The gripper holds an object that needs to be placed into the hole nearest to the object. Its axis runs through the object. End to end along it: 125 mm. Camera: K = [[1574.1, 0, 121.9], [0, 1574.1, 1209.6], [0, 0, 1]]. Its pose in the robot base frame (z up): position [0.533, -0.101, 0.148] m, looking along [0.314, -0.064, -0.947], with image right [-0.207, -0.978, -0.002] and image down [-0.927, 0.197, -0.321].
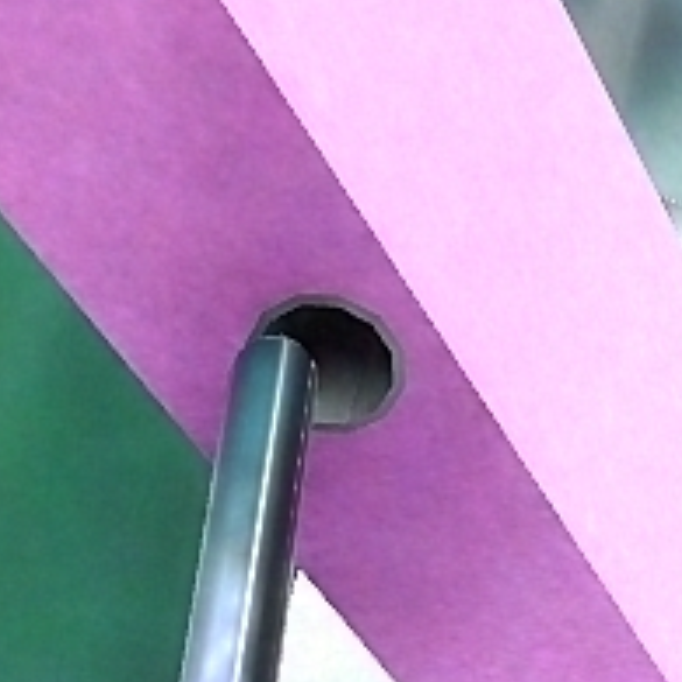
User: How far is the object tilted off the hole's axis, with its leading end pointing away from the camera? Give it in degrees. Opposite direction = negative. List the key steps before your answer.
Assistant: Leading end at (276, 361)
20 mm back along its center line: (239, 616)
If it were straight, that would be at (200, 612)
The difference has a component of 5.6 px closer to the camera
At about 11.25 px/mm, that's 5.6 / 11.25 = 0.5 mm
Its rear end leans asin(0.5 / 20) = 1° that way, so its leading end points farther from the camera
Answer: 1
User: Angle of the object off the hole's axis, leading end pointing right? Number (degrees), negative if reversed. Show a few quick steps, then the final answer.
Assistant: Leading end at (276, 361)
20 mm back along its center line: (239, 616)
If it were straight, that would be at (200, 612)
The difference has a component of 38.8 px right
At about 16.79 px/mm, that's 38.8 / 16.79 = 2.3 mm
Its rear end leans asin(2.3 / 20) = 7° that way, so its leading end points left
Answer: -7
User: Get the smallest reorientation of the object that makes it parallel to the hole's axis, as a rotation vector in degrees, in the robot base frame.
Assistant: [0, 0, -7]
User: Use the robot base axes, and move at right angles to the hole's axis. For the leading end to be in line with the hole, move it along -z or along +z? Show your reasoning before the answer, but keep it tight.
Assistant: Move right ≈ 3.1 mm, along [-0.45, -0.88, -0.13]
Move farther from the camera ≈ 1.3 mm, along [0.06, 0.12, -0.99]
z: 3.1 × -0.13 + 1.3 × -0.99 = -1.7 mm
Answer: -z
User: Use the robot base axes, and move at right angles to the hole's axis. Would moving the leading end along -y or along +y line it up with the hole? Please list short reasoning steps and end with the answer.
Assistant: Move right ≈ 3.1 mm, along [-0.45, -0.88, -0.13]
Move farther from the camera ≈ 1.3 mm, along [0.06, 0.12, -0.99]
y: 3.1 × -0.88 + 1.3 × 0.12 = -2.6 mm
Answer: -y
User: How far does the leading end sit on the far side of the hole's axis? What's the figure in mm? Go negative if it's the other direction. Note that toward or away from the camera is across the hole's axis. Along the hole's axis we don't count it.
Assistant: -1.3
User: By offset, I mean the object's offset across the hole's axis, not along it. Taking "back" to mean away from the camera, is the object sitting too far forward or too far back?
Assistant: too far forward
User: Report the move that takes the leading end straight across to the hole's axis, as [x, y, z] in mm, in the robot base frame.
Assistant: [-1.3, -2.6, -1.7]
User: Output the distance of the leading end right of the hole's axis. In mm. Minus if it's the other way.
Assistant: -3.1
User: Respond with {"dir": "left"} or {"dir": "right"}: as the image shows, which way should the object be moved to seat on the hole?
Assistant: {"dir": "right"}
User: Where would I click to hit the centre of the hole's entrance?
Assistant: (324, 366)
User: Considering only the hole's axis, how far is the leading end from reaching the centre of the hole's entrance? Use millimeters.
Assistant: 2.2 mm
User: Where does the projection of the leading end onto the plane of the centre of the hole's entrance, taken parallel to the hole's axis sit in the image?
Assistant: (283, 336)
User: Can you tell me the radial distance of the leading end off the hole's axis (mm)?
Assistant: 3.3 mm
